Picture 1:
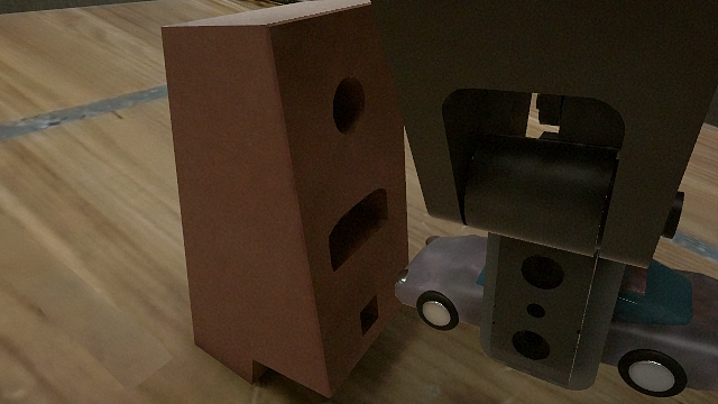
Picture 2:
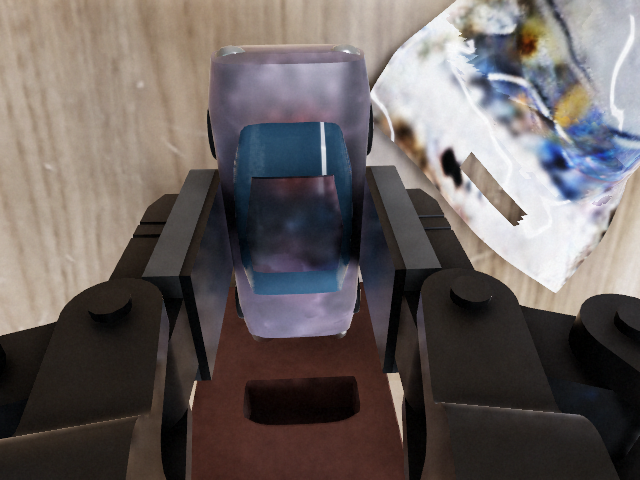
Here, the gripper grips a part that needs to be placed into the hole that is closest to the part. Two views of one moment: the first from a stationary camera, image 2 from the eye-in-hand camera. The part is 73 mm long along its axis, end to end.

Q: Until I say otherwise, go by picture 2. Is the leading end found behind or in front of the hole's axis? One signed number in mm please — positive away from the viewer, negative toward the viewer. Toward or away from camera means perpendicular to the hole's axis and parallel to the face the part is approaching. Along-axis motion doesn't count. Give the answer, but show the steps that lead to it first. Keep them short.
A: Picture 2: leading end at [299, 333], hole at [301, 400]
Picture 1: leading end at [409, 264], hole at [360, 224]
Let g be the gap along the axis, d the offset away from picture 2's camera, and s the offset to the right in picture 2
s ≈ 0.0 mm
In picture 2 it looks 16.4 mm out along the axis: 0.58 g + 0.81 d = 16.4
In picture 1 it looks 15.9 mm out along the axis: 0.87 g + 0.29 d - 0.4 s = 15.9
Solving: g = 15.1 mm, d = 9.4 mm
Answer: 9.4
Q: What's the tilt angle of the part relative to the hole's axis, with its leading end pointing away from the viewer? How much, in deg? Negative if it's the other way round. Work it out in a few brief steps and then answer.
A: If it were straight, the part would be seen about 43° from end-on
It's seen about 40° from end-on
Its tail end leans 43 - 40 = 3° toward the viewer, so its leading end points away from the viewer
Answer: 3
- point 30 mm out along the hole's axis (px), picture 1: [461, 249]
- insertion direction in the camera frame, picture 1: [-0.84, -0.19, 0.51]
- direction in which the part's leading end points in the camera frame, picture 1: [-0.84, -0.13, 0.53]
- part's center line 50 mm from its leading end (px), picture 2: [293, 165]
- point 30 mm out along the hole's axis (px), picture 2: [299, 318]
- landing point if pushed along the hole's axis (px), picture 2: [301, 371]
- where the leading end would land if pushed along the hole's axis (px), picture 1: [363, 251]
